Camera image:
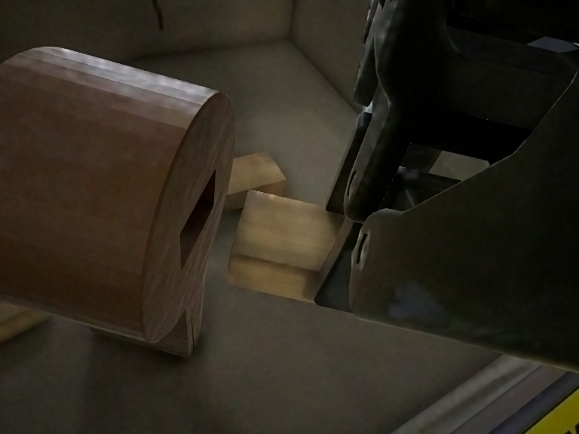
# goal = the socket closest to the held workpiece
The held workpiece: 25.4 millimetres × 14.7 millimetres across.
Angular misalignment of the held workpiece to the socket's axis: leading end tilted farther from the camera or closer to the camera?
Closer
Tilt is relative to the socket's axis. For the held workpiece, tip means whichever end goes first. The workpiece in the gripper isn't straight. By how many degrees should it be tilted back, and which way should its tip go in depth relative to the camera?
3°, tip away from the camera
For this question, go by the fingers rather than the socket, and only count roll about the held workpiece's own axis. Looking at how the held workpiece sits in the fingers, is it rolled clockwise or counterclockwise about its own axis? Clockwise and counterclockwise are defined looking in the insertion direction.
Clockwise
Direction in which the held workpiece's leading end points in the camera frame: [-0.97, -0.23, -0.06]
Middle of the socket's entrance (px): (199, 218)
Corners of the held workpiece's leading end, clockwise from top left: (249, 188), (243, 221), (224, 284), (229, 251)
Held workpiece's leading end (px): (237, 234)
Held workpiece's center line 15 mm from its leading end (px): (287, 246)
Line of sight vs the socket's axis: 77°
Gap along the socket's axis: 11.4 mm
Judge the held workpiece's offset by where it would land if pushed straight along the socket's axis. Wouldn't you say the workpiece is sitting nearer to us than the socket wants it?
No
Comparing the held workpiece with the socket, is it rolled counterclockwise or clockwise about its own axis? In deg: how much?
2° clockwise
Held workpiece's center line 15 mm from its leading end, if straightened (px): (287, 248)
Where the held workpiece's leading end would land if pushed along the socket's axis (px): (199, 224)
